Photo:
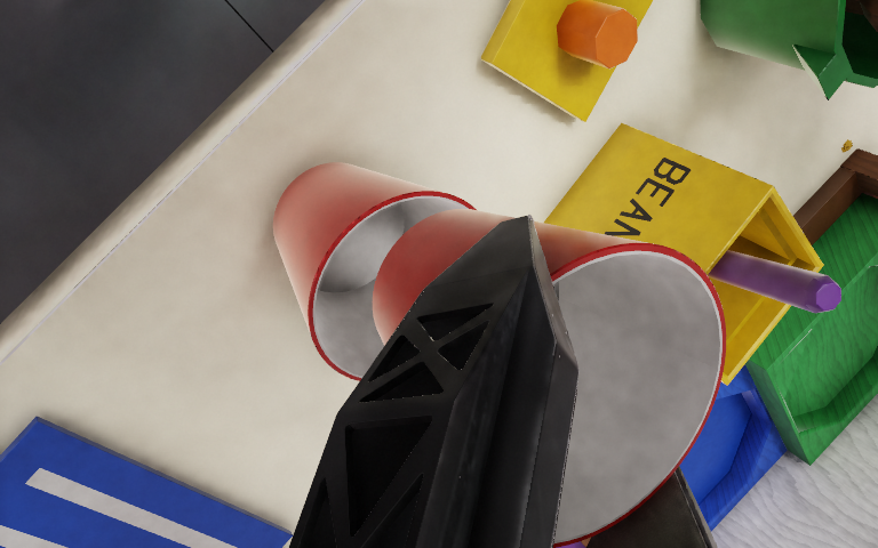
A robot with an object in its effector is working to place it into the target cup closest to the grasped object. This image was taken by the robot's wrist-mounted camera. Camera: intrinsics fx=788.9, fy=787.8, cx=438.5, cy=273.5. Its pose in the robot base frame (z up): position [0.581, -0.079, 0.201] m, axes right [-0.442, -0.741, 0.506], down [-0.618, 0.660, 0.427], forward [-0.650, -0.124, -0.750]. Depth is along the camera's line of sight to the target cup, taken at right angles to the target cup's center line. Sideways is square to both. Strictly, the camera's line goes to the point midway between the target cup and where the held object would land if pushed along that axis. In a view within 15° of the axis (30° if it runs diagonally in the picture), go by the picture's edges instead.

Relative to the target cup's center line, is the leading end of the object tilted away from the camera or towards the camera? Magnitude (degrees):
6.0° away
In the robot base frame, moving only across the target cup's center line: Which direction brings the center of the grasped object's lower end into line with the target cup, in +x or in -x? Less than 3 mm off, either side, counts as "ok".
-x
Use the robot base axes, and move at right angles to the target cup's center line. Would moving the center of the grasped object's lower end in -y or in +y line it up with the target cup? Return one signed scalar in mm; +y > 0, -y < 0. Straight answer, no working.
4
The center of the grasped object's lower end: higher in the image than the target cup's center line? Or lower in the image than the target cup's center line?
Higher
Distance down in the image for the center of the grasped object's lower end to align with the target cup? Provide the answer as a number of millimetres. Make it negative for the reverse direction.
7
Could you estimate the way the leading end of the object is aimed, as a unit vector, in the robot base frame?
[-0.11, 0.01, -0.99]
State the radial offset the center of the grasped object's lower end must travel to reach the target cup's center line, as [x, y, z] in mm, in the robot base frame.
[-18.5, 4.0, 0.0]
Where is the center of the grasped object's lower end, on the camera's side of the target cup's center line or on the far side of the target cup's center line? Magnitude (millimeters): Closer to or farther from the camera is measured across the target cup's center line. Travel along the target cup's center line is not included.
18 mm to the camera's side
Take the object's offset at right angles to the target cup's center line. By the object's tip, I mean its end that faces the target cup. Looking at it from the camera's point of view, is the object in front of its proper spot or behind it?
front
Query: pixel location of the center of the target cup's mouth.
(408, 292)
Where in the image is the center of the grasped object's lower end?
(449, 289)
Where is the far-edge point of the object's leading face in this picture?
(496, 332)
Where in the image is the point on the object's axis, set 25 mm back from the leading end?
(513, 339)
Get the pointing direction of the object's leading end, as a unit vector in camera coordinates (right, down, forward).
[-0.46, -0.35, 0.81]
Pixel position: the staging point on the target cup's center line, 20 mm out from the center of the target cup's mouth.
(449, 330)
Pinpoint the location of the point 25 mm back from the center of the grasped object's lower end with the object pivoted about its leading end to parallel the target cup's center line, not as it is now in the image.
(518, 348)
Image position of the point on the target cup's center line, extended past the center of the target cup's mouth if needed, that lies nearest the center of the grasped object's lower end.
(472, 351)
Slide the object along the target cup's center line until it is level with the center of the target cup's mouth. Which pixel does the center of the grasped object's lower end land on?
(384, 234)
